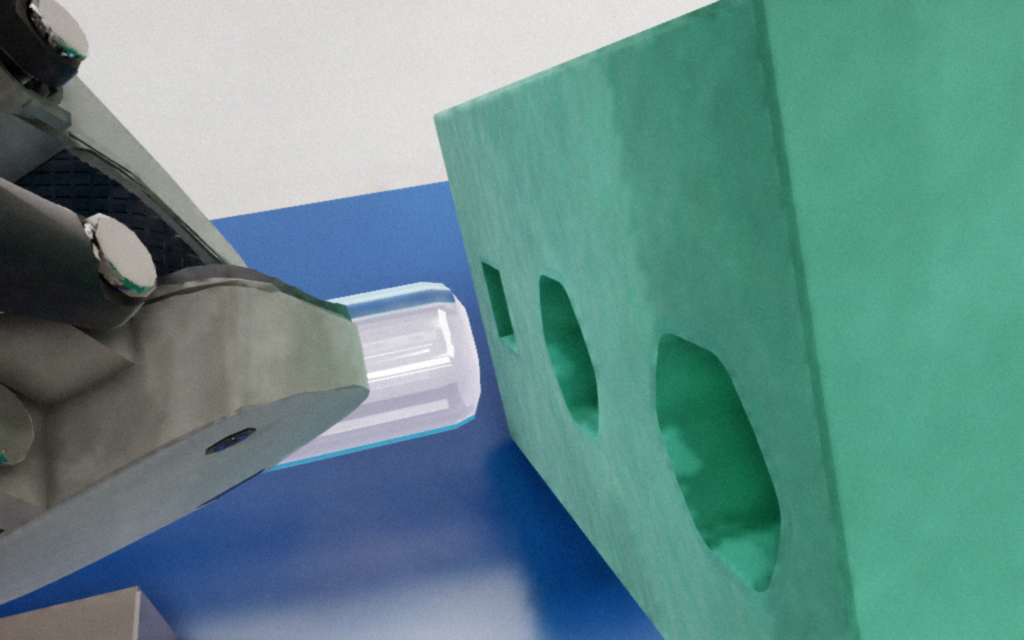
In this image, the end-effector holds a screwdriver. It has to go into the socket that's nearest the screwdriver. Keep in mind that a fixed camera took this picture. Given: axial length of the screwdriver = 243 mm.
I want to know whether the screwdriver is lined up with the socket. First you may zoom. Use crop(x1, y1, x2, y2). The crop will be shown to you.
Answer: crop(300, 60, 770, 530)
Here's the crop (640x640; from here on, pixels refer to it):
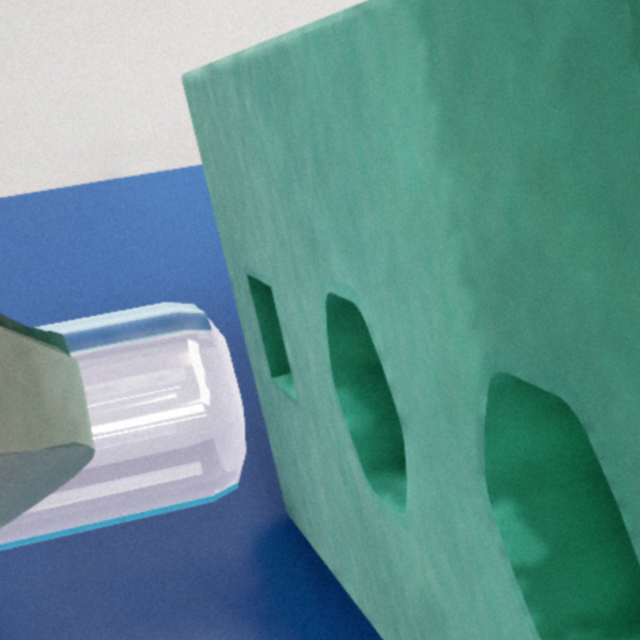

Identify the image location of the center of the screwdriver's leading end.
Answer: (231, 391)

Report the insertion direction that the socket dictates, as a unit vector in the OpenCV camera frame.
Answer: [0.95, -0.27, 0.18]

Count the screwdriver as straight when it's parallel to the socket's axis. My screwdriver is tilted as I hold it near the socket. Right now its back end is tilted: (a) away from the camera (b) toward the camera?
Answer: b

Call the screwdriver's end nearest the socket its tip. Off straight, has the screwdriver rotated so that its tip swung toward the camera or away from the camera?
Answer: Away from the camera

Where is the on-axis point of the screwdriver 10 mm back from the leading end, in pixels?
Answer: (144, 410)

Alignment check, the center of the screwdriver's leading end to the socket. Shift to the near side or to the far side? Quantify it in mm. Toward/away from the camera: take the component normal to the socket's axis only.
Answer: Far side, 10.7 mm

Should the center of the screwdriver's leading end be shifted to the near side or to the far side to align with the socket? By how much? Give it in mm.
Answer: Far side, 10.7 mm

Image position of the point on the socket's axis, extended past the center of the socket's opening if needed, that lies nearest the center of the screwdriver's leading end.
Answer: (233, 440)

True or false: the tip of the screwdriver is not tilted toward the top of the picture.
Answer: True

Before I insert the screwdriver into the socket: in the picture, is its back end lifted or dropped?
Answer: Lifted

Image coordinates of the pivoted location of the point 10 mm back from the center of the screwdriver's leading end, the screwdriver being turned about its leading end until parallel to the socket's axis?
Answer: (145, 416)

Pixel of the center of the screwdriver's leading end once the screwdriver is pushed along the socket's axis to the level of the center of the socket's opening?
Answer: (372, 351)

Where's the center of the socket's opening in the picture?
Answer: (364, 402)

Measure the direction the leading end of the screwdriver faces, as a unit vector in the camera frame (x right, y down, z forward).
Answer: [0.96, -0.20, 0.21]
